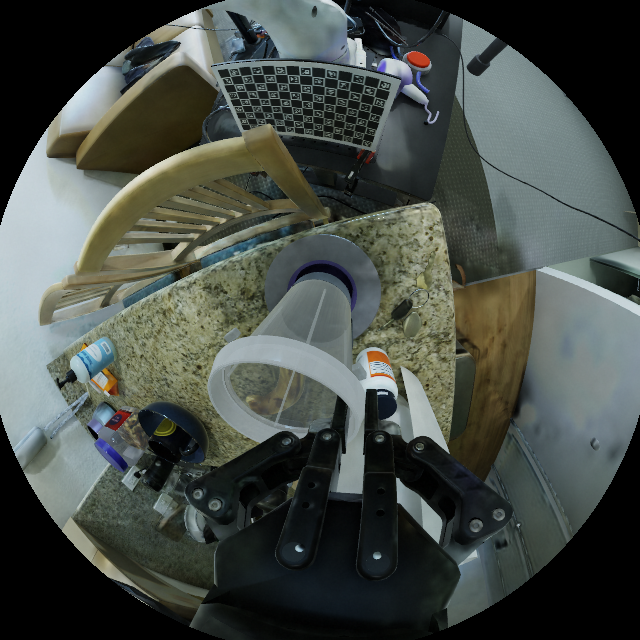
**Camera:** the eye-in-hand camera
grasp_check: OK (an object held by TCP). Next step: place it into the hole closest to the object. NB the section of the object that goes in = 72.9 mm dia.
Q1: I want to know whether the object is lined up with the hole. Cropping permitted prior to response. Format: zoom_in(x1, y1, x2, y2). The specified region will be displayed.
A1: zoom_in(220, 210, 480, 470)
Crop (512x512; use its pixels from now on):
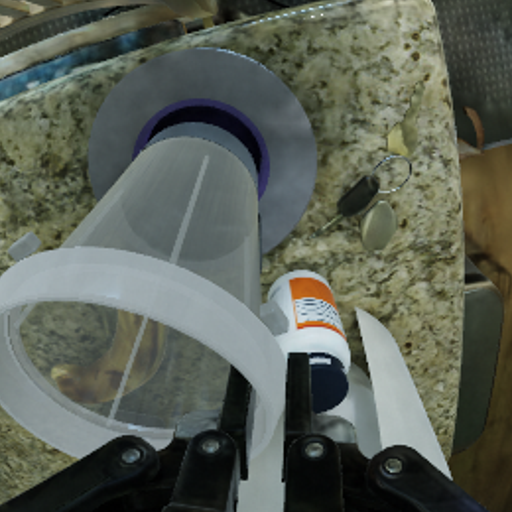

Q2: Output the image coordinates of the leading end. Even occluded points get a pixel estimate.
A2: (197, 178)

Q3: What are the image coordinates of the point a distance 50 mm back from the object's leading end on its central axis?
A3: (181, 224)

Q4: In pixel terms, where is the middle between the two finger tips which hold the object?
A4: (271, 374)

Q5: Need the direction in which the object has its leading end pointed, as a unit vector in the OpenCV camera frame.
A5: [0.16, -0.52, 0.84]

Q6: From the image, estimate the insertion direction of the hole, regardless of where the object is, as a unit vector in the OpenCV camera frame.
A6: [0.09, -0.38, 0.92]

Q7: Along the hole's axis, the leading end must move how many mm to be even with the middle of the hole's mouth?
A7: Hard to tell at this size: probably 0 to 26 mm. A closer look would settle it.

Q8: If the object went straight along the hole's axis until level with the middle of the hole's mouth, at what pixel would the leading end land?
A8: (198, 174)

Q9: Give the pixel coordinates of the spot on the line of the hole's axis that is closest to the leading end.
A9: (198, 171)

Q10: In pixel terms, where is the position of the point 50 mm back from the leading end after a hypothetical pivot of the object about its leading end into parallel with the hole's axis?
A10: (187, 209)

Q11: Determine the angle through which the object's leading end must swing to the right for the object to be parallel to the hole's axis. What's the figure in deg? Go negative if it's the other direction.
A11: -1

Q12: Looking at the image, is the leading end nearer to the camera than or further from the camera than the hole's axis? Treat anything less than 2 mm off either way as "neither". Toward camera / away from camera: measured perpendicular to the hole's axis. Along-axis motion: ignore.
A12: further

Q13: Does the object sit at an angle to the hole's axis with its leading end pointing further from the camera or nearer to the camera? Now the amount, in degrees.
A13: nearer, 10 deg

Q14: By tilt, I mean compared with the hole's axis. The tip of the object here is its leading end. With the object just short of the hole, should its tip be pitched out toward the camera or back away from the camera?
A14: Back away from the camera
